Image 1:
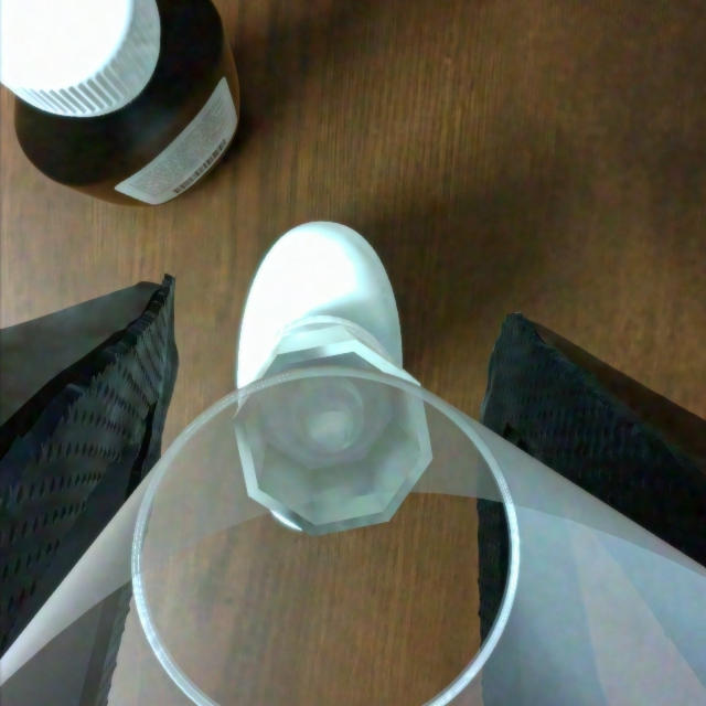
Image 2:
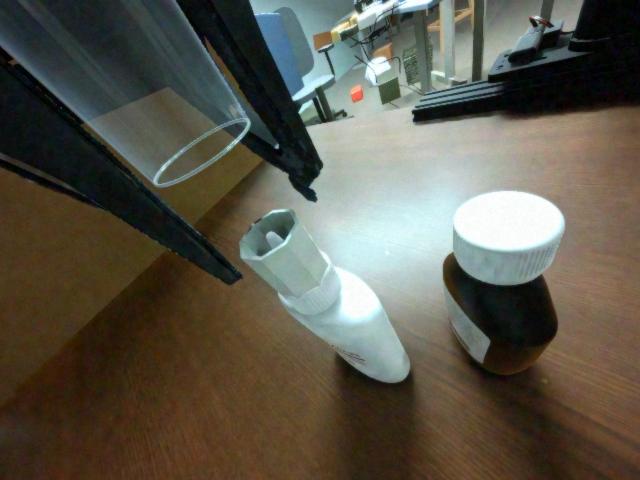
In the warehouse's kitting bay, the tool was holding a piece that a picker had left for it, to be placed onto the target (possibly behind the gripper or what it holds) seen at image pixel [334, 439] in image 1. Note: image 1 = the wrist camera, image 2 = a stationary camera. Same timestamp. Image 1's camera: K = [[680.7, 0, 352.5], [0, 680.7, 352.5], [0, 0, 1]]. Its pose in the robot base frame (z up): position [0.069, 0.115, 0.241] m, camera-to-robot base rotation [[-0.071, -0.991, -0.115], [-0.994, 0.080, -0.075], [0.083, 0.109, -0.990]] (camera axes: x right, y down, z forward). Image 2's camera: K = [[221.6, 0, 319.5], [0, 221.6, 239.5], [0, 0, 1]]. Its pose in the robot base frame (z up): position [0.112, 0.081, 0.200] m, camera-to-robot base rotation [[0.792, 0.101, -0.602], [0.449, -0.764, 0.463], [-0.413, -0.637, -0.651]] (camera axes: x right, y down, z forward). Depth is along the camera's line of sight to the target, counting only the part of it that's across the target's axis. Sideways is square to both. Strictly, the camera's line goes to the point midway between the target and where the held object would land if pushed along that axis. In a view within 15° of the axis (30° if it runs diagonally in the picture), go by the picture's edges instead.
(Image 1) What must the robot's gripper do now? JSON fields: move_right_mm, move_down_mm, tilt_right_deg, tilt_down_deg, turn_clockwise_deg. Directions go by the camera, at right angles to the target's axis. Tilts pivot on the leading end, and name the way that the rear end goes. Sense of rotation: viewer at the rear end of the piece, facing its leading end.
{"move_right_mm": 2.1, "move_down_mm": -2.1, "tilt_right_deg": -1, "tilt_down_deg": 3, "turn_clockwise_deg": 0}
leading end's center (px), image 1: [330, 558]
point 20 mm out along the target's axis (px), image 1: [345, 487]
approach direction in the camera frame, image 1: [-0.08, -0.11, 0.99]
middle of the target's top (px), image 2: [267, 232]
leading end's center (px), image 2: [203, 150]
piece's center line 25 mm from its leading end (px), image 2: [111, 39]
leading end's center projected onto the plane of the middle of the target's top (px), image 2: [267, 227]
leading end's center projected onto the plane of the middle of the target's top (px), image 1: [318, 455]
